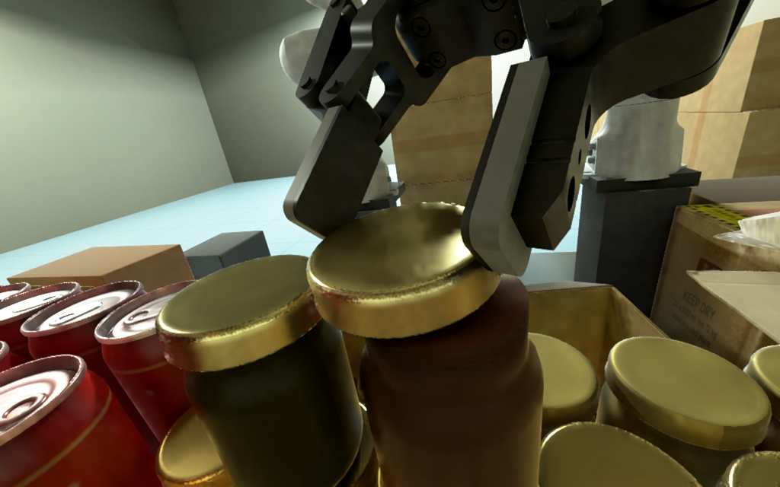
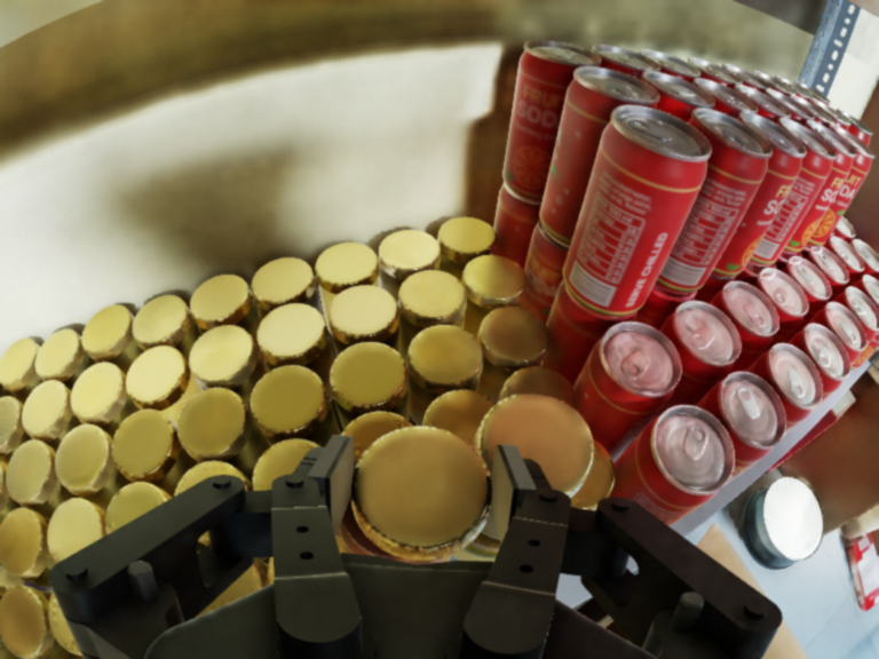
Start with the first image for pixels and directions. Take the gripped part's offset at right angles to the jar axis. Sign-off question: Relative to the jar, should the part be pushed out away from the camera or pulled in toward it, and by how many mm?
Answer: In toward the camera, 5.5 mm

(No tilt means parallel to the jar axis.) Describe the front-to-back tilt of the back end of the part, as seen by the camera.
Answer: Leaning toward the camera

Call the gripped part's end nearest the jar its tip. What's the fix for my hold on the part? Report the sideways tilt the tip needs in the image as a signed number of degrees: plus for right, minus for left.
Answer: -4°

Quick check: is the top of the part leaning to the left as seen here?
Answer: Yes.

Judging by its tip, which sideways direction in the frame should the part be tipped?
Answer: Left

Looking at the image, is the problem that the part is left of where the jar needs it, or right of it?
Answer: It's left of it.

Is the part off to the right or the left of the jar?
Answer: It's off to the left.

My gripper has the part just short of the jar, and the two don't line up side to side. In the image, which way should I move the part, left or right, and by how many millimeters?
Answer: Right, 8.4 mm
